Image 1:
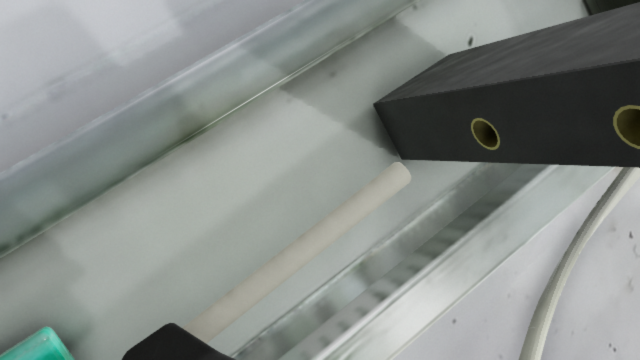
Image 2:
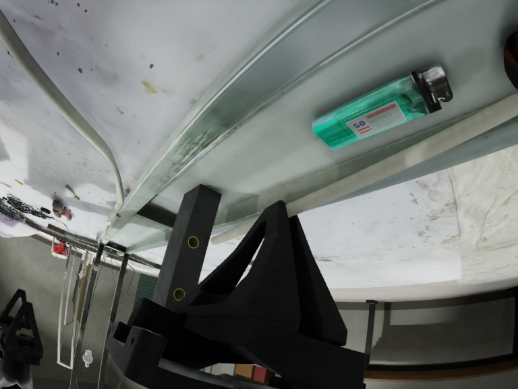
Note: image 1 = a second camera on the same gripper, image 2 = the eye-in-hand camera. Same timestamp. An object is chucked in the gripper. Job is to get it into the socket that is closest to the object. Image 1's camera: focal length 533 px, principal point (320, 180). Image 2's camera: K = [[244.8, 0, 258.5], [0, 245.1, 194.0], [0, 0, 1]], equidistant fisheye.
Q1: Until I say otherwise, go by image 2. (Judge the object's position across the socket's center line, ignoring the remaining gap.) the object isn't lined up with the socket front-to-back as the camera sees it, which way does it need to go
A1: forward, toward the camera

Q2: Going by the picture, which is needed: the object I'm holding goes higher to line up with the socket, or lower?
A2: higher

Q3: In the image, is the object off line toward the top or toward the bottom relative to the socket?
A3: Toward the bottom

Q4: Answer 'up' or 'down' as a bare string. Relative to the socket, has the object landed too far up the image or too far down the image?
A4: down

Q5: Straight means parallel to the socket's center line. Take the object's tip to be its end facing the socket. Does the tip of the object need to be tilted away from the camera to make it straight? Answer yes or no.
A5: no

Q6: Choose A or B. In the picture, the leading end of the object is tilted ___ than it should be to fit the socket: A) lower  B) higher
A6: A
